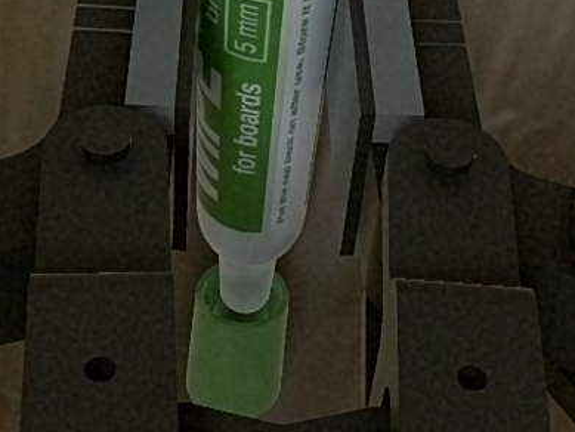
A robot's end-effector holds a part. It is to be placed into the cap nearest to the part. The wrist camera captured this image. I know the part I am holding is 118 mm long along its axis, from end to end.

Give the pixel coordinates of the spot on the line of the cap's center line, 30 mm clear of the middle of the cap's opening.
(256, 159)
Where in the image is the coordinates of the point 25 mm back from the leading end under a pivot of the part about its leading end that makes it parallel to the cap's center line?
(248, 204)
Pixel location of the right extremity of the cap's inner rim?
(282, 296)
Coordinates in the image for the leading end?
(237, 314)
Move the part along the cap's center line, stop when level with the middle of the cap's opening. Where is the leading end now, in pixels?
(237, 316)
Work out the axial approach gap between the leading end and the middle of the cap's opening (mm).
1 mm
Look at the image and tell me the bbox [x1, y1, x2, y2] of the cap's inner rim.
[202, 263, 282, 322]
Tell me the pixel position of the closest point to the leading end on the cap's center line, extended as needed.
(242, 290)
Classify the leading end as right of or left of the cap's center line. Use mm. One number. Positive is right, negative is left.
0
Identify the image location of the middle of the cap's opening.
(242, 292)
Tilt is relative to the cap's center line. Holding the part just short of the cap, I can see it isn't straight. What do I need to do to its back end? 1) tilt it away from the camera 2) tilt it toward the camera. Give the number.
1
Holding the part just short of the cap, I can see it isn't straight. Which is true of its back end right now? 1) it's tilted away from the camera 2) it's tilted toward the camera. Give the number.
2
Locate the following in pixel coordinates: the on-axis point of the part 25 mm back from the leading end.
(243, 230)
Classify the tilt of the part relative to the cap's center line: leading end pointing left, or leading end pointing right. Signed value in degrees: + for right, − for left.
1
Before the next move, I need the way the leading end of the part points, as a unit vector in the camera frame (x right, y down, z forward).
[-0.08, 0.59, 0.80]
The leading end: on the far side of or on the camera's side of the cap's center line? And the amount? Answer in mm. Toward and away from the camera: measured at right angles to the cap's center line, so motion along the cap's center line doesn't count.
Camera's side, 5 mm
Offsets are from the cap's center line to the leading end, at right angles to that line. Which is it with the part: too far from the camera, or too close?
Too close to the camera, 5 mm.
